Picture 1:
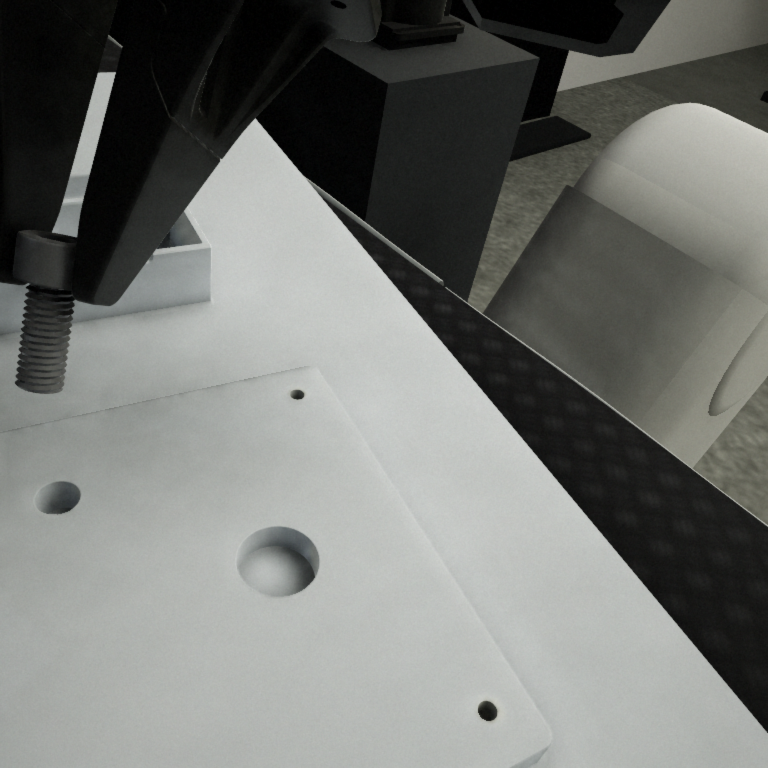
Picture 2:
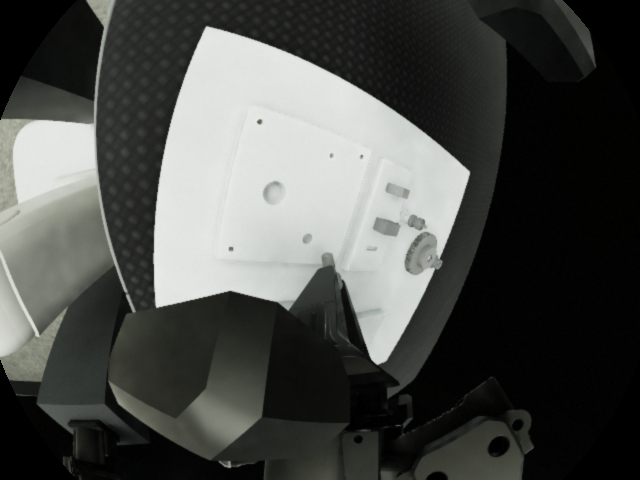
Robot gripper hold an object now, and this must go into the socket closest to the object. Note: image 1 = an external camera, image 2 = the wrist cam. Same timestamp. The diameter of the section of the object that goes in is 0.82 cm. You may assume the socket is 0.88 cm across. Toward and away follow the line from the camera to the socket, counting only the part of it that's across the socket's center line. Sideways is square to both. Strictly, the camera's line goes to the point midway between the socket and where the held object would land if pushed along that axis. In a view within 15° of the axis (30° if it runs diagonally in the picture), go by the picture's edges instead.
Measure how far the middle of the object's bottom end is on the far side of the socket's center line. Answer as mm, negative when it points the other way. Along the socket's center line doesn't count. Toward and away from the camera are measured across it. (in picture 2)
-0.5
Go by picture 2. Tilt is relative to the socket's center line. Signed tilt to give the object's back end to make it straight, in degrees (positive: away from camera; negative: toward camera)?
+5.2°
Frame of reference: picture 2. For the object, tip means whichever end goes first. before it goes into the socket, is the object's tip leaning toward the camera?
no
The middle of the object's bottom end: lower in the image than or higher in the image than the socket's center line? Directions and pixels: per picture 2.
lower
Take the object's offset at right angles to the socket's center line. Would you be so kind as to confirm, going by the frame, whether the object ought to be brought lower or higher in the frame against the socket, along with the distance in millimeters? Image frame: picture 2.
Higher, 0.7 mm
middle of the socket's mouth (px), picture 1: [57, 497]
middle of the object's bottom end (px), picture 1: [39, 387]
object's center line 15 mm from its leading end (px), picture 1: [49, 308]
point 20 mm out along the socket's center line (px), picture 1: [44, 432]
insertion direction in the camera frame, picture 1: [-0.16, 0.73, 0.66]
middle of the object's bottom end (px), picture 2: [327, 256]
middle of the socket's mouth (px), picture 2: [307, 238]
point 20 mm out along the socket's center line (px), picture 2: [319, 248]
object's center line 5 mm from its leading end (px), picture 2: [328, 261]
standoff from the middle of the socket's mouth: 31.7 mm
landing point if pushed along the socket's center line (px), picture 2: [306, 239]
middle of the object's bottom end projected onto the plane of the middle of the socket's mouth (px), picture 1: [60, 494]
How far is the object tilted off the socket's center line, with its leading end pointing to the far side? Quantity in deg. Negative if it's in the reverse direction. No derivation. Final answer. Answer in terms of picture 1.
-23.0
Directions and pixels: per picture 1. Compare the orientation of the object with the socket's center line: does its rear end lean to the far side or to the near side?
far side
